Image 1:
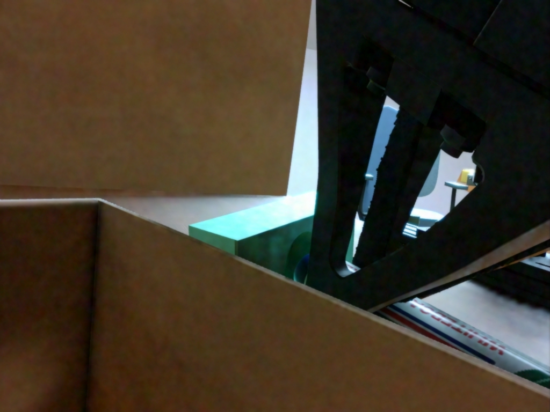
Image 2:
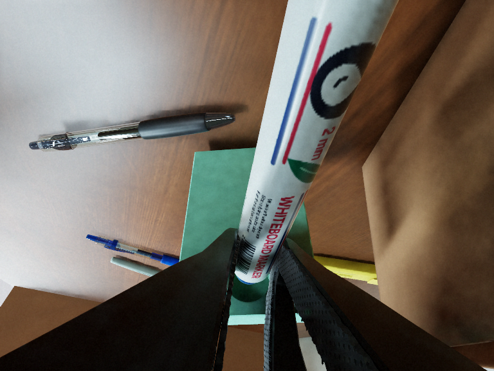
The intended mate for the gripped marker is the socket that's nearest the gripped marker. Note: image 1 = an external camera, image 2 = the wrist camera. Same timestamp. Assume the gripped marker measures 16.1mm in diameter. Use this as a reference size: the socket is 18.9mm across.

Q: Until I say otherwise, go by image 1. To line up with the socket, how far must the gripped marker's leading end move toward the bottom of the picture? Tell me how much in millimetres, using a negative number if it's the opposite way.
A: -2.4
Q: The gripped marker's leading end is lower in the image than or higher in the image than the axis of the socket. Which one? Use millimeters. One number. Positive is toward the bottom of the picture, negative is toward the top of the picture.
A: 2.4
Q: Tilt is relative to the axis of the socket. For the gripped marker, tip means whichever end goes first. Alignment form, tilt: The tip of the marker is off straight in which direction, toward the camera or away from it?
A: The tip is off straight by 9.3° away from the camera.
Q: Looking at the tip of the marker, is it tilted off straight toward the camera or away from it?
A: Away
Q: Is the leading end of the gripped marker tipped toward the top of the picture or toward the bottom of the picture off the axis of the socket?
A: up
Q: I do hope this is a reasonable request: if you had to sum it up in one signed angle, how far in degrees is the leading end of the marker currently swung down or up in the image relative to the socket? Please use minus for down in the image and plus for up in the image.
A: +9.3°
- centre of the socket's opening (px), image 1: (303, 260)
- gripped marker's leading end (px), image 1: (306, 269)
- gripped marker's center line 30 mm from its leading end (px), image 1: (380, 313)
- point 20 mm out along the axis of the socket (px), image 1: (359, 277)
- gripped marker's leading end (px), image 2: (248, 271)
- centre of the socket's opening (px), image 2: (248, 278)
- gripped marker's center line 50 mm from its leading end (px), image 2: (273, 200)
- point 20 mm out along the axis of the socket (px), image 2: (243, 261)
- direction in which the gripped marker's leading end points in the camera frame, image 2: [-0.14, 0.65, 0.74]
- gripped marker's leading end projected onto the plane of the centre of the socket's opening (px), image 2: (248, 272)
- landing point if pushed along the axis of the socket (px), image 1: (302, 268)
